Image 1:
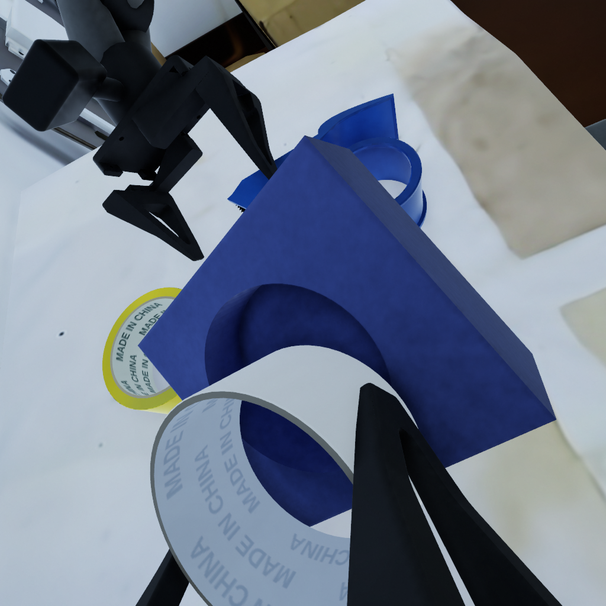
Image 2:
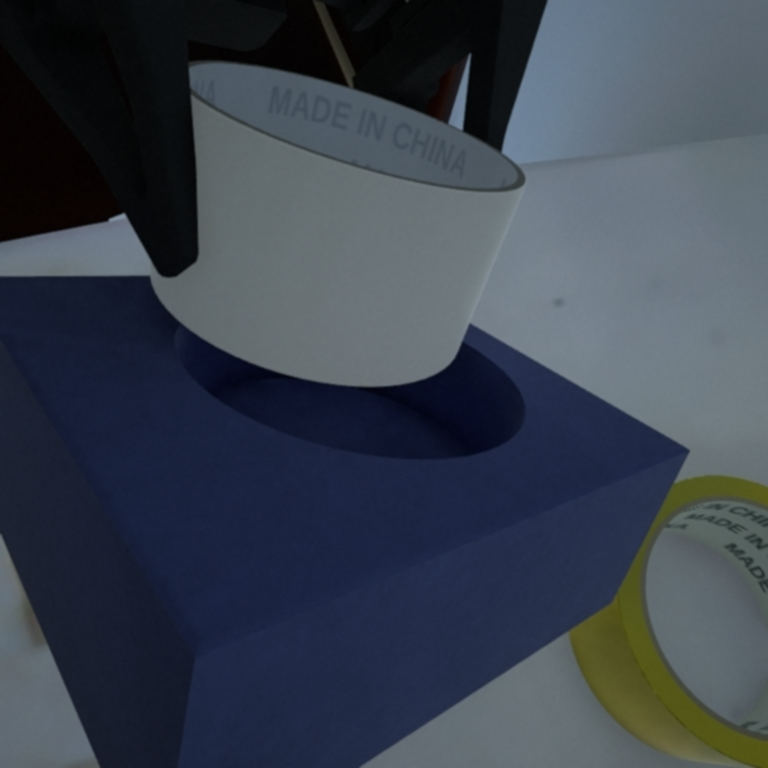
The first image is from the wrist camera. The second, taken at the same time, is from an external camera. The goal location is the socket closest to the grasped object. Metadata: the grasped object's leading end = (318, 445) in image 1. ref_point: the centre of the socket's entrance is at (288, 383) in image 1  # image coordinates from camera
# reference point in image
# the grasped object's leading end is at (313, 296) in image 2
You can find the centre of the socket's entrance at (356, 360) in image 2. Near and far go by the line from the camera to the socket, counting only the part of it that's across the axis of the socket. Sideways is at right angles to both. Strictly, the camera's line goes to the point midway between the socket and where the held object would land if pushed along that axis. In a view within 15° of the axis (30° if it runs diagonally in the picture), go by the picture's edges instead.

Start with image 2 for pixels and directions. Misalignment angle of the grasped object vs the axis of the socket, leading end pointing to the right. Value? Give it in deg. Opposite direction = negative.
-3

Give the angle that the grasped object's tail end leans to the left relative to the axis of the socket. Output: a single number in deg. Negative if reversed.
-3

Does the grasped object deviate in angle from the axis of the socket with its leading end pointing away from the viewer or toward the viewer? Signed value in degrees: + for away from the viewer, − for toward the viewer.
7

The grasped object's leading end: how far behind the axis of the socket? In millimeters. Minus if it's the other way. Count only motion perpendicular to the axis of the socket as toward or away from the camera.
21.7

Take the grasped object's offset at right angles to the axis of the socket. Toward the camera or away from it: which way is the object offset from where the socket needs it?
Away

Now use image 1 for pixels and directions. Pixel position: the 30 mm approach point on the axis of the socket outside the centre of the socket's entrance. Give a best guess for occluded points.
(248, 427)

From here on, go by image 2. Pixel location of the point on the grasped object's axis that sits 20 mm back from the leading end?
(331, 224)

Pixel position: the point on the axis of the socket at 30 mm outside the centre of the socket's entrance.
(386, 237)

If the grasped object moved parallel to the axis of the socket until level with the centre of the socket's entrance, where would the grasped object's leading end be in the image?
(309, 316)

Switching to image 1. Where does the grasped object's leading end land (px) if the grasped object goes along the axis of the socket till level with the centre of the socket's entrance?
(324, 437)

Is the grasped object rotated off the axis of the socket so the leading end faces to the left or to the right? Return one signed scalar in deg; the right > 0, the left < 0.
6

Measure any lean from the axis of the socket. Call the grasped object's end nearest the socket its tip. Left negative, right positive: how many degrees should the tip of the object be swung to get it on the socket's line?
-6°
